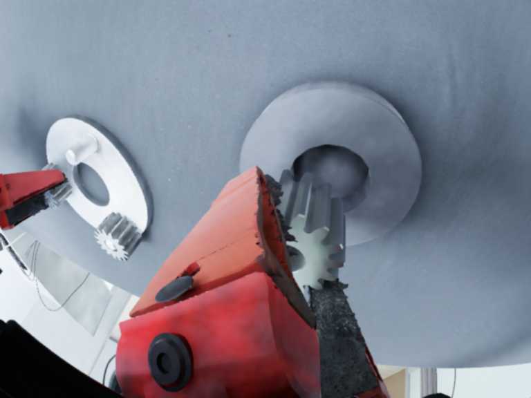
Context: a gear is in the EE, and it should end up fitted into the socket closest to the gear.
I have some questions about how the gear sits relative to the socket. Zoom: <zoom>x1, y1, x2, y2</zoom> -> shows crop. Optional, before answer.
<zoom>170, 70, 400, 300</zoom>
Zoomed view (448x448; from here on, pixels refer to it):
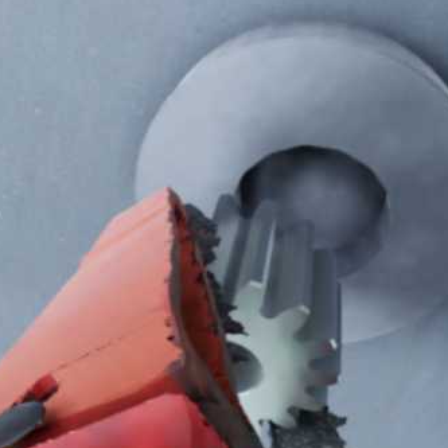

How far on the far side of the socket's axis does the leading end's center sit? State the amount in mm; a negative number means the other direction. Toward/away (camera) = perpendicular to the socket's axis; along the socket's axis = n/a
-4

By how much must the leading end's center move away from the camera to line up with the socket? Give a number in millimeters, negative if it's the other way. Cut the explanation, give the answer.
4

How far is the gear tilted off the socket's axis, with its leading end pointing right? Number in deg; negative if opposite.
-1
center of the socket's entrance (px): (310, 219)
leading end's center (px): (240, 280)
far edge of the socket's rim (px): (298, 281)
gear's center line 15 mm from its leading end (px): (229, 329)
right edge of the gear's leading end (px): (338, 295)
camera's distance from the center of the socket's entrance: 13.8 cm
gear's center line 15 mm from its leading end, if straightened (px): (228, 330)
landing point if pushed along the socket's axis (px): (260, 198)
